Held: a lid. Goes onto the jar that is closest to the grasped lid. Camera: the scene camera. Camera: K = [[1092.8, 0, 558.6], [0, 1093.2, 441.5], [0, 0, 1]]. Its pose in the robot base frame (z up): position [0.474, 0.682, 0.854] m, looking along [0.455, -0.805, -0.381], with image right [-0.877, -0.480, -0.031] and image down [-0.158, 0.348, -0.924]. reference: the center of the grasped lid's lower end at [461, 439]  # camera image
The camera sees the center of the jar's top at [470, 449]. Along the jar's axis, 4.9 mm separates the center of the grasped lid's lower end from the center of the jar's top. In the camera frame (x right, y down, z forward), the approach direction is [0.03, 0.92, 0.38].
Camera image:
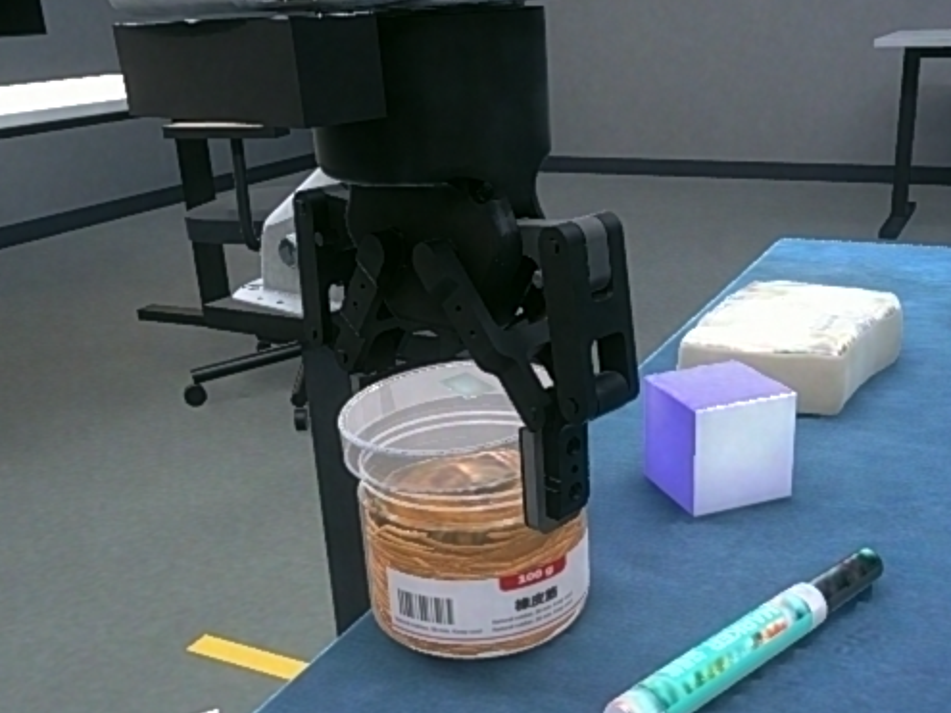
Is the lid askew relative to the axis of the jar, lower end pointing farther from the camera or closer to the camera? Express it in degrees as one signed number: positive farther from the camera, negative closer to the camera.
2
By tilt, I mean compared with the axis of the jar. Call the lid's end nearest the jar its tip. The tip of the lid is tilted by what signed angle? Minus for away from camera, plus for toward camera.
-2°
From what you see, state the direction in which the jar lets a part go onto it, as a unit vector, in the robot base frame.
[0.00, 0.00, -1.00]
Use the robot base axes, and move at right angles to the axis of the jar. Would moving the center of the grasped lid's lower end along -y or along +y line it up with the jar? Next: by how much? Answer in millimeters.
-y, 3.0 mm
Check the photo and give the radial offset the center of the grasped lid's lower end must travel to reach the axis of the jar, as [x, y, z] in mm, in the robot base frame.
[-1.5, -3.0, 0.0]
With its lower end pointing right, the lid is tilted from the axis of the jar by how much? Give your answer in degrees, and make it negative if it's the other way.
4
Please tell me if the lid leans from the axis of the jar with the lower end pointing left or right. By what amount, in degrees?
Right, 4°
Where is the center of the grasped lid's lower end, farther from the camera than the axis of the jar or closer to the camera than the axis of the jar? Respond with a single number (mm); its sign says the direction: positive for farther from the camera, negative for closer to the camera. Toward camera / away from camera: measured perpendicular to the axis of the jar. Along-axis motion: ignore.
-1.6
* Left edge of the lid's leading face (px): [344, 454]
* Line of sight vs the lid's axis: 66°
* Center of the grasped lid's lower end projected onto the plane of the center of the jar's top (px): [462, 452]
